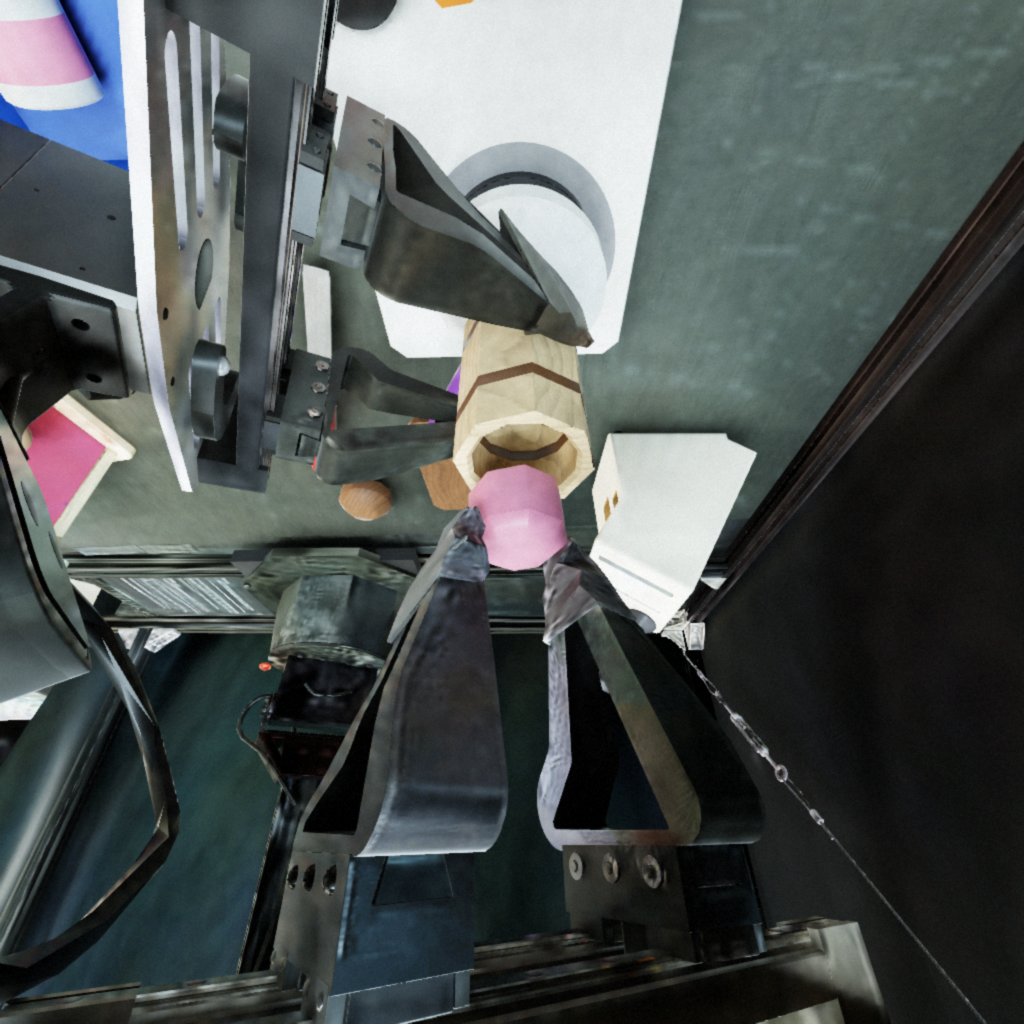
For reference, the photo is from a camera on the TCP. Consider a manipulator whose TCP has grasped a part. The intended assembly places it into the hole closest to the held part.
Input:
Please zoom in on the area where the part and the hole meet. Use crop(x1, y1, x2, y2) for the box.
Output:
crop(420, 360, 620, 560)
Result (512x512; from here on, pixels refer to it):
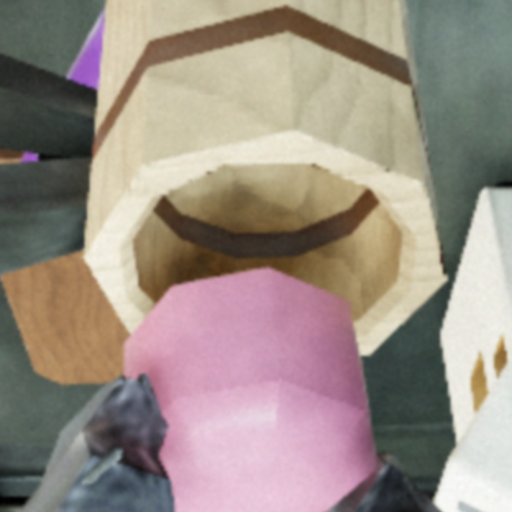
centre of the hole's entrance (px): [269, 268]
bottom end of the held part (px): [242, 323]
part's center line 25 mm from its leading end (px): [256, 494]
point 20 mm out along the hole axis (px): [272, 401]
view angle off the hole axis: 49 degrees
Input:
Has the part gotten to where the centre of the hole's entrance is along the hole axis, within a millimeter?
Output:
no
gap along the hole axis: 5.9 mm
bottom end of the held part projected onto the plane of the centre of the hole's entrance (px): [242, 287]
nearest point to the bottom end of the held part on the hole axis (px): [270, 305]
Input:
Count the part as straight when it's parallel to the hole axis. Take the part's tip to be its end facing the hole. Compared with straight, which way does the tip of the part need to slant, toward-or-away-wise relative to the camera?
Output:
Toward the camera
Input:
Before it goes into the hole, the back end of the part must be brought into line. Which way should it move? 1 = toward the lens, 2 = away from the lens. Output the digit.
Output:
2
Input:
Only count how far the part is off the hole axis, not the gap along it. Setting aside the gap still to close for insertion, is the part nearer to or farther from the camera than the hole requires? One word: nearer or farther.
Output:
farther
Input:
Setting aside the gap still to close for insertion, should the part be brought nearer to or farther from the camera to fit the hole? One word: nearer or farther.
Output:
nearer
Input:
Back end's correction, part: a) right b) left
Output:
b
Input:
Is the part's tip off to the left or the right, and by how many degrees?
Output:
The left, 3°
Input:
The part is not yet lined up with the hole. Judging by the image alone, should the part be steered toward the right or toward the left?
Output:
Toward the right
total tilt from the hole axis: 4 degrees
